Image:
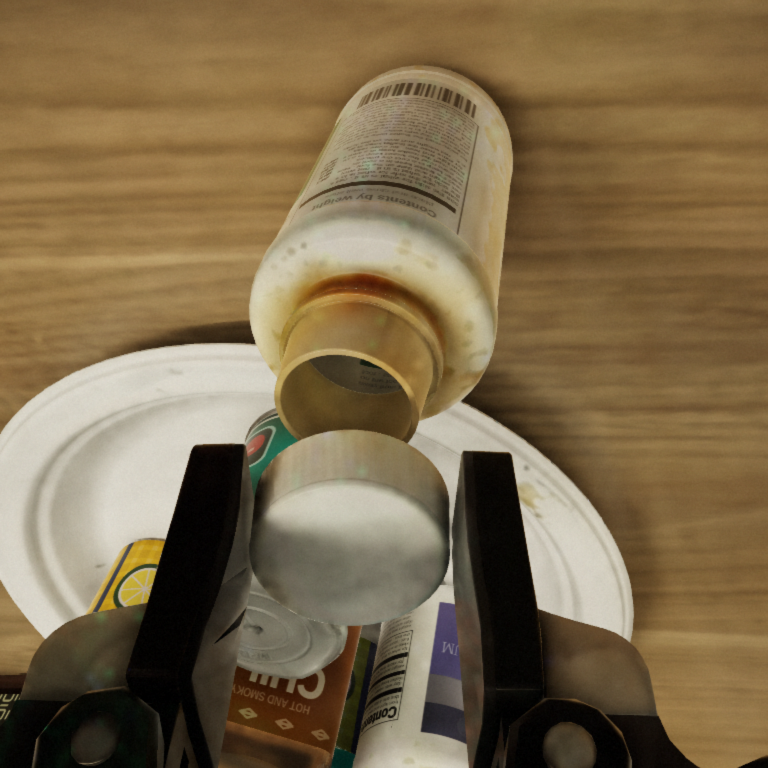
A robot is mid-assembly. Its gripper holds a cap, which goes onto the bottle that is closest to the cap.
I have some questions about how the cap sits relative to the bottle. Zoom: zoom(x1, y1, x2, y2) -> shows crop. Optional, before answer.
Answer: zoom(190, 290, 600, 700)
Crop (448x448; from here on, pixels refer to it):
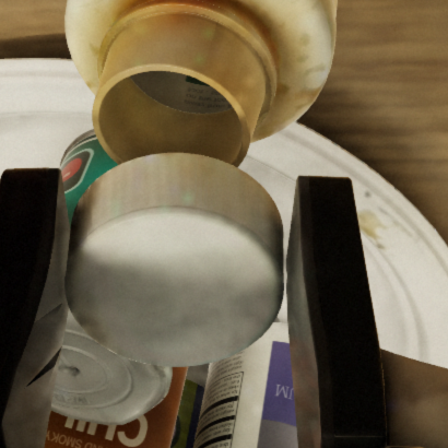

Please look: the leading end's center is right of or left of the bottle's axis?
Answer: right

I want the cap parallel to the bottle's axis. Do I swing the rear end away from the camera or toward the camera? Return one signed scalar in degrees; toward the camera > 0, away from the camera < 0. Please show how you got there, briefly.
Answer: If it were straight, the cap would be seen about 48° from end-on
It's seen about 41° from end-on
Its rear end leans 48 - 41 = 7° toward the camera, so its leading end points away from the camera
=> -7

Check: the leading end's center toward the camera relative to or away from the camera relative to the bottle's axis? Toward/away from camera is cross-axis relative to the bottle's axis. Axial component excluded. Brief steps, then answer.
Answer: Leading end at (177, 234), bottle at (170, 130)
Gap along the axis ≈ 12.2 mm
Pushed straight on, it lands at (194, 172)
Its miss has a component of 34.0 px away from the camera
Scale that way ≈ 5.24 px/mm
Offset = 34.0 / 5.24 = 6.5 mm
=> away

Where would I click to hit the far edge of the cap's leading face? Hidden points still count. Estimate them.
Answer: (156, 308)

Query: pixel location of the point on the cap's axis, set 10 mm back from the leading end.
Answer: (174, 288)

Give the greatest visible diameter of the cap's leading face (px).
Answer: 211 px

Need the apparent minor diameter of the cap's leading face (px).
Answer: 160 px

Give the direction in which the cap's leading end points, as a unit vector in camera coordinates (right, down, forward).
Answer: [0.00, -0.54, 0.84]

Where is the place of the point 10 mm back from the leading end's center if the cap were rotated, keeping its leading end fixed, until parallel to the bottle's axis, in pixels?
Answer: (161, 293)

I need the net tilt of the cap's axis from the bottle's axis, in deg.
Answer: 11 degrees
